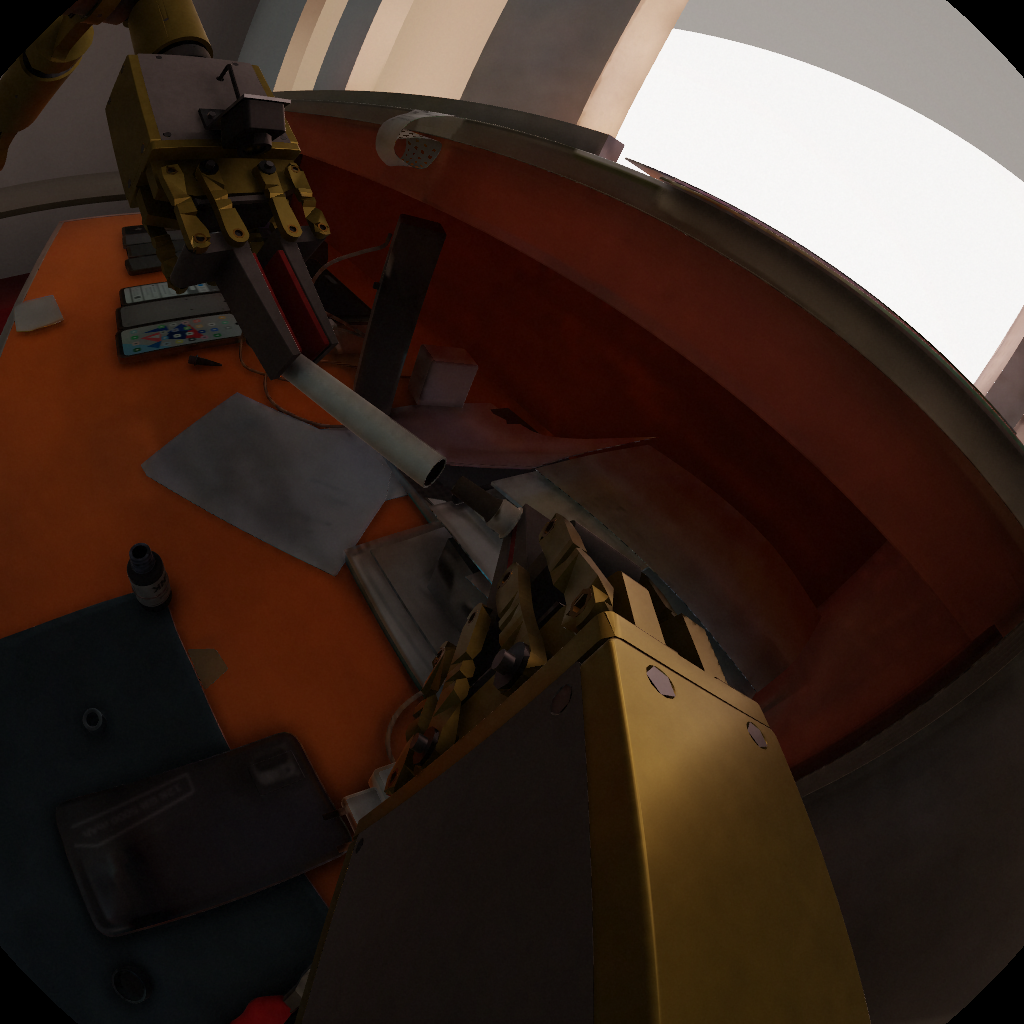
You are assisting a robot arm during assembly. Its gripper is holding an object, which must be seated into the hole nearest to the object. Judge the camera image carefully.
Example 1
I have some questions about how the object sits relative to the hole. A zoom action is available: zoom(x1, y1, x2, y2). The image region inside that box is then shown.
zoom(390, 420, 520, 550)
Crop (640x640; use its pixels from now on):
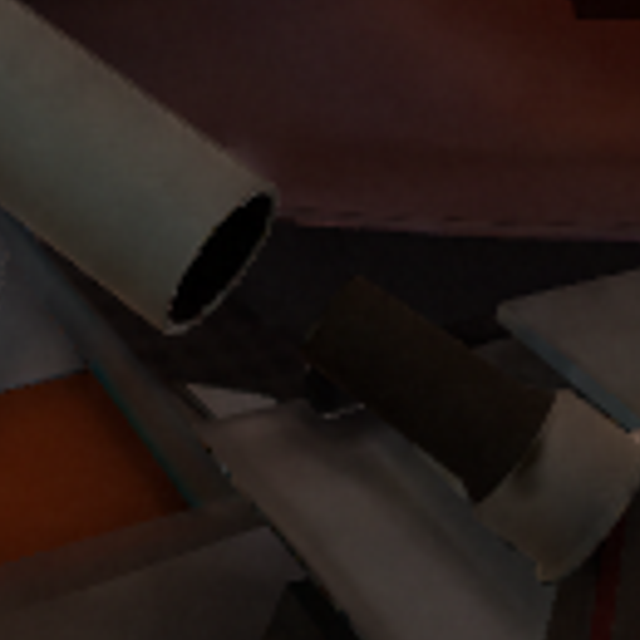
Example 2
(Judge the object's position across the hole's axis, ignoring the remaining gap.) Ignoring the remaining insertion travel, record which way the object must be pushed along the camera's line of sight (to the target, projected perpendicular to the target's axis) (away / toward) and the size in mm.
Away, 2 mm
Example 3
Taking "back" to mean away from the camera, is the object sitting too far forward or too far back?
too far forward
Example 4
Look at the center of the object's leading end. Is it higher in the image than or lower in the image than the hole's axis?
higher
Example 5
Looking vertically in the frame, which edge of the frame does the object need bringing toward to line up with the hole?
The bottom edge
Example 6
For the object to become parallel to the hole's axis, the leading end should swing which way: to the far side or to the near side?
far side
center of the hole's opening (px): (221, 260)
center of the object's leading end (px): (325, 311)
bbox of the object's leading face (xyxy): [295, 269, 356, 354]
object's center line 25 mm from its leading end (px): (575, 492)
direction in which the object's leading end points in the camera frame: [-0.79, -0.58, -0.21]
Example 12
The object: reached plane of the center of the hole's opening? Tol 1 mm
no
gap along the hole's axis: 10 mm
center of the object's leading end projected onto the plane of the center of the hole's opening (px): (226, 238)
